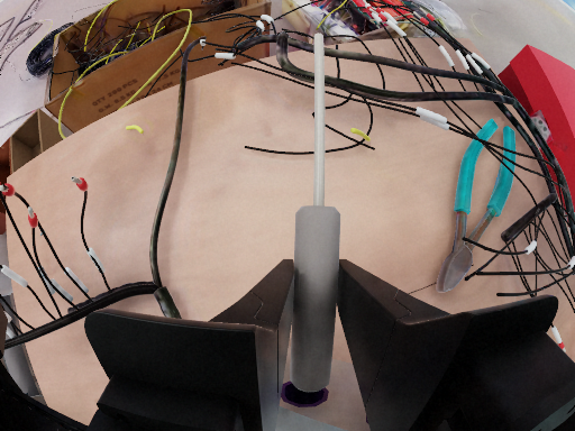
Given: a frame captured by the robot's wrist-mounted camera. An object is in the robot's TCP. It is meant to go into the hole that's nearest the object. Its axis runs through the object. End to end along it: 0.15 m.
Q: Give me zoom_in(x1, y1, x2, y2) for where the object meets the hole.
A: zoom_in(180, 191, 420, 431)
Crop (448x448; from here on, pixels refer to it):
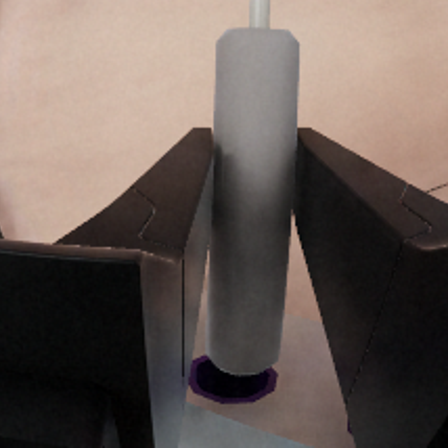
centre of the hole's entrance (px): (231, 375)
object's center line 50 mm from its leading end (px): (255, 147)
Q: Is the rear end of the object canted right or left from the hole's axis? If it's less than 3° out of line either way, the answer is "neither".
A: neither
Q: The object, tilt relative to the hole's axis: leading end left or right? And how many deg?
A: right, 2°
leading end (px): (242, 360)
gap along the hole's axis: 6.5 mm
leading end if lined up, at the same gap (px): (233, 354)
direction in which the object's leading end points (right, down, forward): [-0.03, 1.00, -0.02]
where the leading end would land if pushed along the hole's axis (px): (240, 381)
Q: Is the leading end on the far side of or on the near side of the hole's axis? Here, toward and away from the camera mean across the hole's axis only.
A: near side
